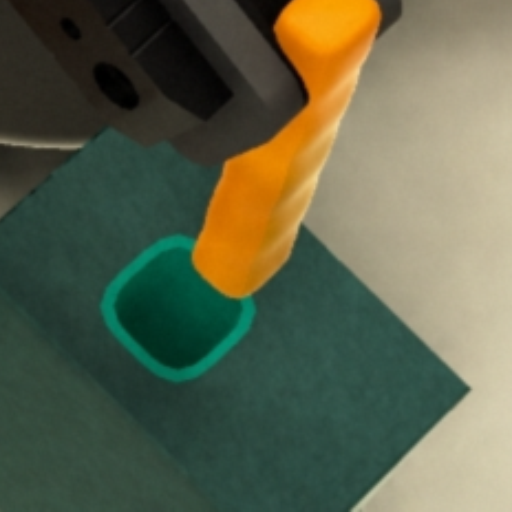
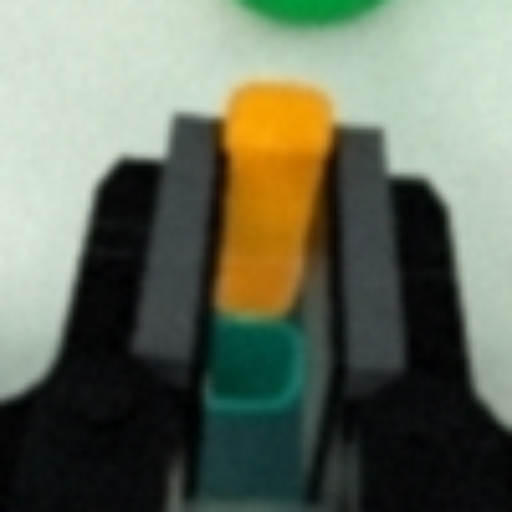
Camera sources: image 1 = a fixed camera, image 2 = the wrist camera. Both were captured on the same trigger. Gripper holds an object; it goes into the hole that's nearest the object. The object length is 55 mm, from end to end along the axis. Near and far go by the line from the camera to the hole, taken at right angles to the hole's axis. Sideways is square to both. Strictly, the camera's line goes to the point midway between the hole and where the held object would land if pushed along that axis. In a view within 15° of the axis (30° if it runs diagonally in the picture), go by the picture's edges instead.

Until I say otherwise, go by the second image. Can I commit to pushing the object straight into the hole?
Not yet. Swing the object's rear end 3° left and 9° to the far side, pivoting on its leading end. Move the object 2.0 mm left and 2.3 mm to the near side. Then push it straight in.
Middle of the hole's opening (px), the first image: (178, 307)
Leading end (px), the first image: (238, 260)
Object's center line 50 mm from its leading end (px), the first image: (322, 36)
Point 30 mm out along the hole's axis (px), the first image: (262, 198)
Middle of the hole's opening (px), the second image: (241, 361)
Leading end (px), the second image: (253, 289)
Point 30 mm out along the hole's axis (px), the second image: (238, 269)
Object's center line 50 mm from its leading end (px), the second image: (279, 135)
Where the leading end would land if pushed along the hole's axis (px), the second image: (254, 348)
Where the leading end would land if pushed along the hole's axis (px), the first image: (183, 330)
